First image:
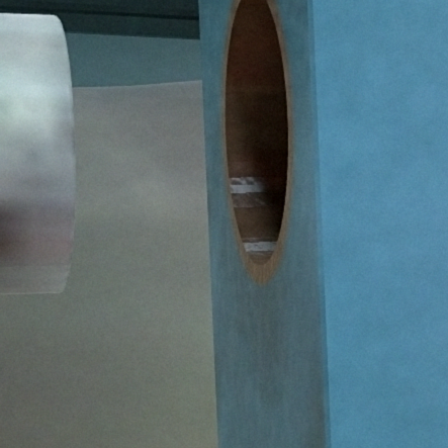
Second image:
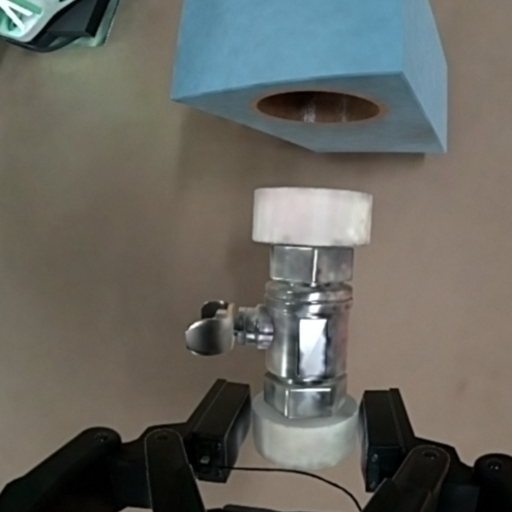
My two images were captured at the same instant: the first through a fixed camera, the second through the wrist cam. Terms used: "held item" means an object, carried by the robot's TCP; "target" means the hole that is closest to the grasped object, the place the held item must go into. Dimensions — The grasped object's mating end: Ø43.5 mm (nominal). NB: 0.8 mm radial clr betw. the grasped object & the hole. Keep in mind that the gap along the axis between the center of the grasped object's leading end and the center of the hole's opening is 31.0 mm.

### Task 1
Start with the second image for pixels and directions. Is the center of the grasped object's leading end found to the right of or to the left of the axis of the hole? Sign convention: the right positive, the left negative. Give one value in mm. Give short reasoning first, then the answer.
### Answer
Leading end at (313, 192), hole at (318, 108)
Gap along the axis ≈ 31.0 mm
Pushed straight in, it lands at (317, 111)
Its miss has a component of 0.6 px to the left
Scale that way ≈ 2.7 px/mm
Offset = 0.6 / 2.7 = 0.2 mm
=> -0.2

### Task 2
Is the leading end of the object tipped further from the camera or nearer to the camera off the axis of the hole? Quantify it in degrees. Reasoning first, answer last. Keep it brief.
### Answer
If it were straight, the object would be seen about 87° from end-on
It's seen about 86° from end-on
Its rear end leans 87 - 86 = 1° nearer to the camera, so its leading end points further from the camera
=> further, 1°

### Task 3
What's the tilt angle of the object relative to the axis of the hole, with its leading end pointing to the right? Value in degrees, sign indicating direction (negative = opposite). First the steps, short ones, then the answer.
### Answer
Leading end at (313, 192)
50 mm back along its center line: (307, 324)
If it were straight, that would be at (309, 323)
The difference has a component of 1.3 px to the left
At about 2.6 px/mm, that's 1.3 / 2.6 = 0.5 mm
Its rear end leans asin(0.5 / 50) = 1° that way, so its leading end points to the right
=> 1

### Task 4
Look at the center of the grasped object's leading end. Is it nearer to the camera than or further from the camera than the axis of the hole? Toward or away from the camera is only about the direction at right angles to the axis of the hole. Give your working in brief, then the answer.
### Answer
The second image: leading end at (313, 192), hole at (318, 108)
The first image: leading end at (58, 155), hole at (254, 128)
Let g be the gap along the axis, d the offset away from the second image's camera, and s the offset to the right in the second image
s ≈ -0.2 mm
In the second image it looks 31.1 mm out along the axis: 0.97 g + 0.26 d = 31.1
In the first image it looks 3.9 mm across the axis (down is positive): 0.94 d + 0.34 s = 3.9
Solving: g = 30.9 mm, d = 4.2 mm
=> further
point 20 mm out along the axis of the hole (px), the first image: (130, 129)
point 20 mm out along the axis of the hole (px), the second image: (315, 161)
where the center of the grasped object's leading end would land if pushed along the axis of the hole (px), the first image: (252, 151)

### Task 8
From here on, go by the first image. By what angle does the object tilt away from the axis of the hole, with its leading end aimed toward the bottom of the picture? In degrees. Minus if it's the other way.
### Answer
1
